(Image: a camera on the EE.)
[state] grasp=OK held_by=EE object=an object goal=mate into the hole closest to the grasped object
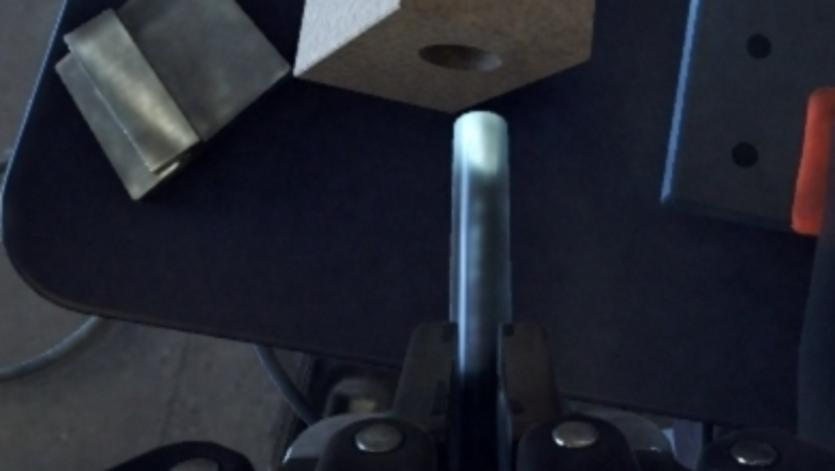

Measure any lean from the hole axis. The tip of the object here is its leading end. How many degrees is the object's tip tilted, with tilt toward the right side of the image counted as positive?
-5°

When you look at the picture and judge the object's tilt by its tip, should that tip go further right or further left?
The tip should go further right.

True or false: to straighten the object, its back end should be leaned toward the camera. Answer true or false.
false

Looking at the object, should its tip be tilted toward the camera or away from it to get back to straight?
toward

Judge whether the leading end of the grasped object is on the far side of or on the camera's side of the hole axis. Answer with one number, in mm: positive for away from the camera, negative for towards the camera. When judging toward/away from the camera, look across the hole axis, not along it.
2.0
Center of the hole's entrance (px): x=459, y=58
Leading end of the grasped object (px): x=480, y=125
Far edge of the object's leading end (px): x=479, y=140
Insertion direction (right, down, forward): [0.09, -0.96, 0.27]
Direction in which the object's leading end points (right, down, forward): [-0.04, -0.80, 0.59]
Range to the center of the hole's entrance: 18.5 cm
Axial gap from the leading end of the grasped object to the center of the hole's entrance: 12.0 mm
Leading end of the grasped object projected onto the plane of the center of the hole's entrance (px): x=487, y=64
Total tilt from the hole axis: 22 degrees
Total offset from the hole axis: 5.7 mm
